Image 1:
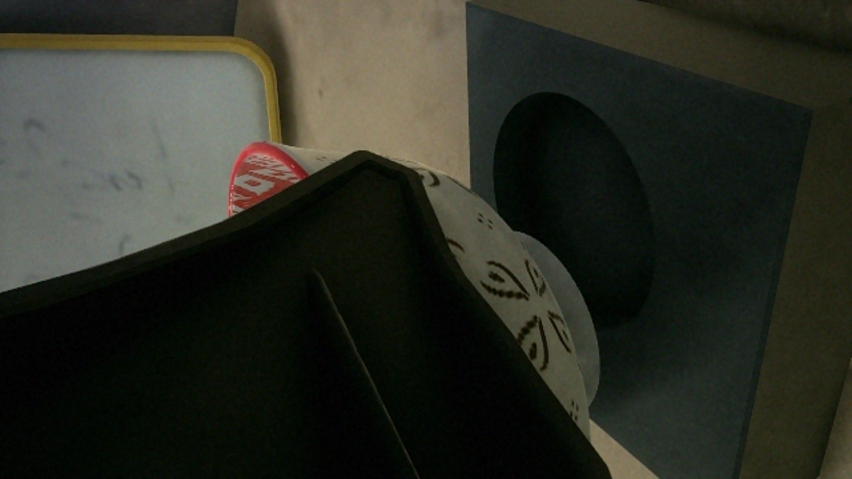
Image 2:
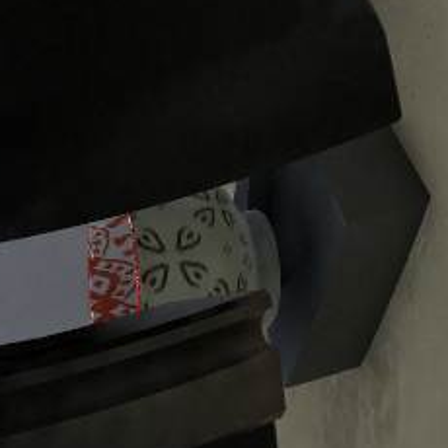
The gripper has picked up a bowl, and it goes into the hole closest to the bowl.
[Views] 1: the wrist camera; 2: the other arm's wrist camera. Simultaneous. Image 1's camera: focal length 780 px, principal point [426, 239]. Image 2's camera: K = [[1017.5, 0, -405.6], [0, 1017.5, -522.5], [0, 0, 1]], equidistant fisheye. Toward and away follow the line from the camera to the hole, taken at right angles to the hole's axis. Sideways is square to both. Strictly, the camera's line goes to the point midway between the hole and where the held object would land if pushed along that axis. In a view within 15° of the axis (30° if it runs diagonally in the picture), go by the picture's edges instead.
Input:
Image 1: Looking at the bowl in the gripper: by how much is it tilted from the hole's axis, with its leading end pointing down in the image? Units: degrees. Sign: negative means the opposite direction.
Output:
0.7
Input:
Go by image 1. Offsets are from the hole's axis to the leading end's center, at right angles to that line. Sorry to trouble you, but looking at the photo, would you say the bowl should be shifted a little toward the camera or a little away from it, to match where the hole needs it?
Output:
toward
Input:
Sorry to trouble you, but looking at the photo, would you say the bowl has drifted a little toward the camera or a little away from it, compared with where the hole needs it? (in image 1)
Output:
away
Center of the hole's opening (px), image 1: [563, 214]
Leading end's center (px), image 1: [537, 322]
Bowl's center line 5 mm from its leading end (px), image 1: [520, 329]
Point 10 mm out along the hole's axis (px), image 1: [531, 226]
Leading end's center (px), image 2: [261, 268]
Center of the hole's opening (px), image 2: [270, 223]
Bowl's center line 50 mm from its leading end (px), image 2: [132, 296]
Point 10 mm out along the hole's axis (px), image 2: [246, 229]
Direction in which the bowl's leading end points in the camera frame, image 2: [0.95, -0.16, -0.26]
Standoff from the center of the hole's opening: 11.0 mm
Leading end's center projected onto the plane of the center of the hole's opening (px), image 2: [289, 261]
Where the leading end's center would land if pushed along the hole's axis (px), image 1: [571, 307]
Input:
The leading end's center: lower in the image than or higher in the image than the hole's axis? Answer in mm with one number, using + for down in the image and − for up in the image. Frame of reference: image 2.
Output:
17.6
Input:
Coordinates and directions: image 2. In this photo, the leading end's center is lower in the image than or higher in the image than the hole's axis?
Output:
Lower
